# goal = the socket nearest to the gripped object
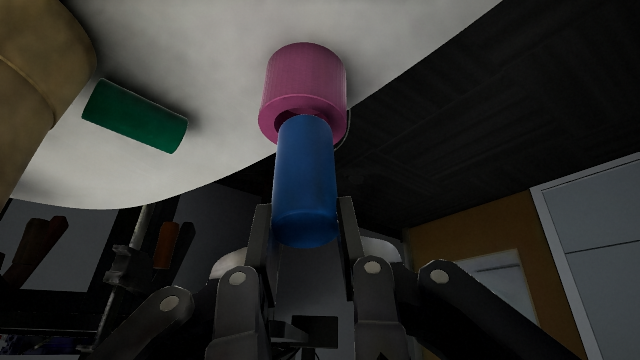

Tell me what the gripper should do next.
Tilt the gripped object's back end 3 degrees left and 13 degrees farther from the camera, pivoting on its leading end. Shift the gripped object 2.1 mm left and 10.1 mm farther from the camera. Then slide it straight in.
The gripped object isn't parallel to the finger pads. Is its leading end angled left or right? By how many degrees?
Right, 3 degrees
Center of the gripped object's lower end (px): x=305, y=135
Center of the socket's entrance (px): x=302, y=127
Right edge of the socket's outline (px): x=330, y=129
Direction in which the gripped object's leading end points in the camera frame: [-0.04, -0.75, 0.66]
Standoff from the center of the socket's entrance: 13.7 mm
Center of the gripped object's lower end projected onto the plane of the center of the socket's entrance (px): x=306, y=116
